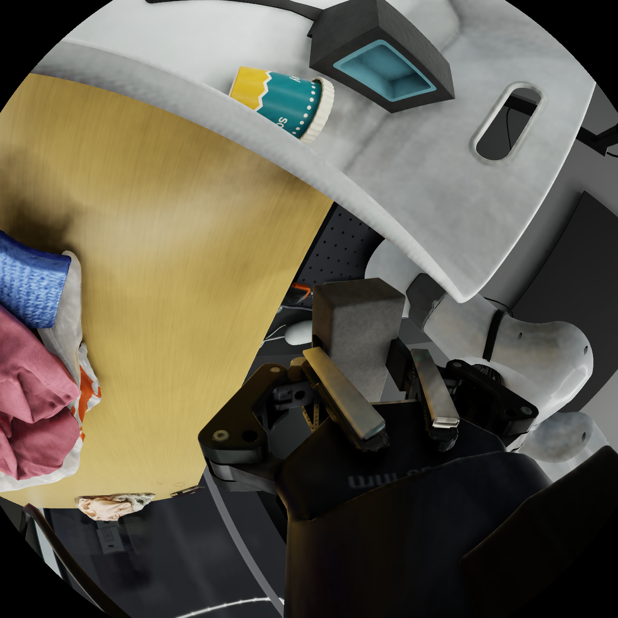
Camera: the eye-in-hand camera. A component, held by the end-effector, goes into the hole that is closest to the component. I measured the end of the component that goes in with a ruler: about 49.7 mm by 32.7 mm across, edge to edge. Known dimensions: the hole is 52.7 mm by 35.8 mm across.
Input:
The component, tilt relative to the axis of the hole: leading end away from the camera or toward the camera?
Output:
toward
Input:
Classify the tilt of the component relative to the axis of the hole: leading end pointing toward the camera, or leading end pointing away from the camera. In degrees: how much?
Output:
toward, 14 deg
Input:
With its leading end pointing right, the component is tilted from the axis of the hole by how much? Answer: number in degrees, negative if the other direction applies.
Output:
1
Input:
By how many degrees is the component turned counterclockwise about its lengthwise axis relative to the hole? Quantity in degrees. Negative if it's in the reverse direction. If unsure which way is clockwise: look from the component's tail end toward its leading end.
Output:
17
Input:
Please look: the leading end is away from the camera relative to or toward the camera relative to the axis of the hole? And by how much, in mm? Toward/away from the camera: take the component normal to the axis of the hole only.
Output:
away, 6 mm
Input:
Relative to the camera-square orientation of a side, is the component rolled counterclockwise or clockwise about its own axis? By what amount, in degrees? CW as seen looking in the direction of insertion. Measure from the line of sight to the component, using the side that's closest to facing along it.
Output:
clockwise, 32 deg
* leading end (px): (359, 289)
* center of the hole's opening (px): (387, 75)
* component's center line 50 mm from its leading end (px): (352, 354)
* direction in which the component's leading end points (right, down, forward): [0.01, -0.88, -0.48]
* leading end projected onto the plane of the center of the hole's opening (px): (369, 78)
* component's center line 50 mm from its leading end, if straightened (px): (350, 364)
